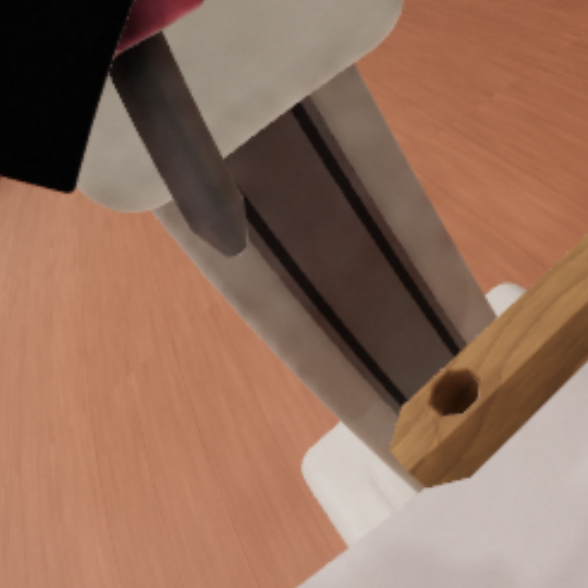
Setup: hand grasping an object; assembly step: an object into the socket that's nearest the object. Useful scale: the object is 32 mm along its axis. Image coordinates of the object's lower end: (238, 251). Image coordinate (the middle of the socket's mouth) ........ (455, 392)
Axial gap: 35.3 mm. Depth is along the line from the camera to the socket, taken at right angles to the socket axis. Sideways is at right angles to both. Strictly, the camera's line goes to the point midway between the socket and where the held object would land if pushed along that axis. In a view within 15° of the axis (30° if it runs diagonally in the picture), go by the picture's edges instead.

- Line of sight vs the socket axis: 42 degrees
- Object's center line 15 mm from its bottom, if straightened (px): (131, 109)

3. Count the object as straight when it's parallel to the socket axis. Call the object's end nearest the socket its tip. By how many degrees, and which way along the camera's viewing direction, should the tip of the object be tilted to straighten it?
7° away from the camera

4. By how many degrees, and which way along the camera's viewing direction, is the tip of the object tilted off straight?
7° toward the camera

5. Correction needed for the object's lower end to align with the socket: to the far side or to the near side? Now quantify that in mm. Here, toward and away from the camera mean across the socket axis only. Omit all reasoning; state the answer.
4.7 mm to the far side

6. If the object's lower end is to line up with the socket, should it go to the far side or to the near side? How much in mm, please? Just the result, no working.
4.7 mm to the far side

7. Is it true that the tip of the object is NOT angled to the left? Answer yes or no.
no

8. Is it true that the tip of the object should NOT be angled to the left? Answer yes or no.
yes
